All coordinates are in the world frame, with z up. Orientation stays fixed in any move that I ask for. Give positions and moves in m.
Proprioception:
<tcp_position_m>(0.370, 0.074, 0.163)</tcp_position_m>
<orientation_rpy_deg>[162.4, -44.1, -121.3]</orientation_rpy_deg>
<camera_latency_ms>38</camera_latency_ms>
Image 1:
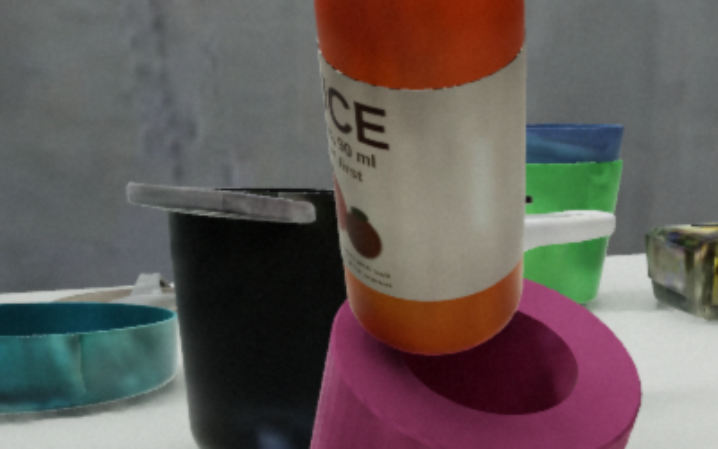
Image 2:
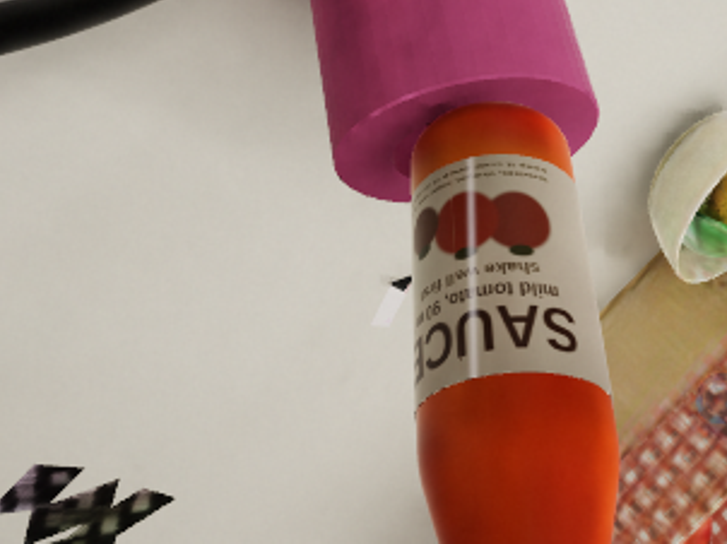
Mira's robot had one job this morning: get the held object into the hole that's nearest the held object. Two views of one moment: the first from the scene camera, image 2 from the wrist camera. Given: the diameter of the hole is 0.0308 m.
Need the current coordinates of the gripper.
(0.370, 0.074, 0.163)
